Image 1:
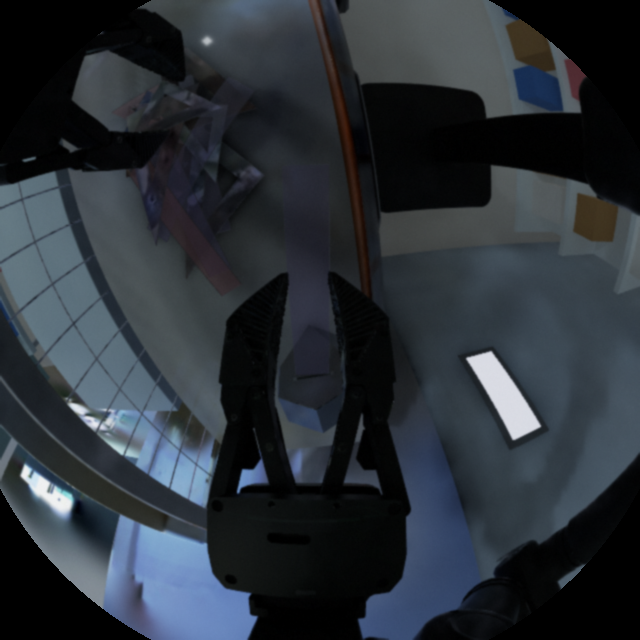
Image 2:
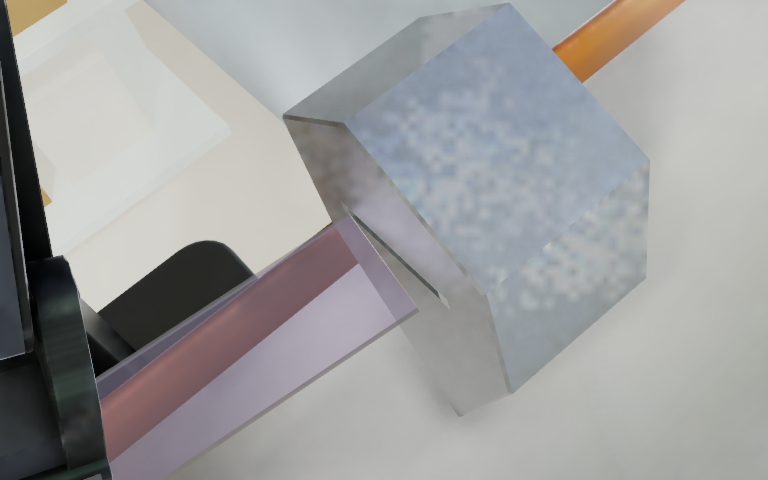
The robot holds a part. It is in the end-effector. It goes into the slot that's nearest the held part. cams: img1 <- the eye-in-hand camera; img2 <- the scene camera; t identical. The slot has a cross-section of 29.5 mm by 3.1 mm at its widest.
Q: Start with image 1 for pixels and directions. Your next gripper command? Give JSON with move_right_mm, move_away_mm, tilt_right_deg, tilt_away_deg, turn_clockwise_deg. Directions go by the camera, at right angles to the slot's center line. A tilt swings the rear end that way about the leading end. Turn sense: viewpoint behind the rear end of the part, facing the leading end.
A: {"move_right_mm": 0.4, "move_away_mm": 0.4, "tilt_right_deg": -9, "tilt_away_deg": -2, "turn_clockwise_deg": -1}
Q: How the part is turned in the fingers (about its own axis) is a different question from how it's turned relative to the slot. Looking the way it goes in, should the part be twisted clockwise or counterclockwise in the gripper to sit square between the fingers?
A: It should be twisted clockwise in the gripper.
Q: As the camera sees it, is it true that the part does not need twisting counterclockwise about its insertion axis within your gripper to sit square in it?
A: Yes
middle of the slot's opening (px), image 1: [313, 376]
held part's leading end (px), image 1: [312, 374]
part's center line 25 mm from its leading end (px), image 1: [311, 351]
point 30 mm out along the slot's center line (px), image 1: [306, 350]
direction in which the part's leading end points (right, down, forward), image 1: [0.01, 0.86, 0.50]
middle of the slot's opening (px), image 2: [391, 251]
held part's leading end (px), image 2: [382, 259]
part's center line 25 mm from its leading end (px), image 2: [274, 330]
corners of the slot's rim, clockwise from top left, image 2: [347, 207], [437, 291], [440, 300], [351, 216]
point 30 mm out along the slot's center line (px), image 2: [269, 347]
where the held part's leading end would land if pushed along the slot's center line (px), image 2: [392, 251]
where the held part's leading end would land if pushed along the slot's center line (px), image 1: [312, 376]
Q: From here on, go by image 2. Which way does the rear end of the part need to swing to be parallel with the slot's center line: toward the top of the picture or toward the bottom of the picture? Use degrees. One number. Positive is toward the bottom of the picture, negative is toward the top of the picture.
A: 4.7
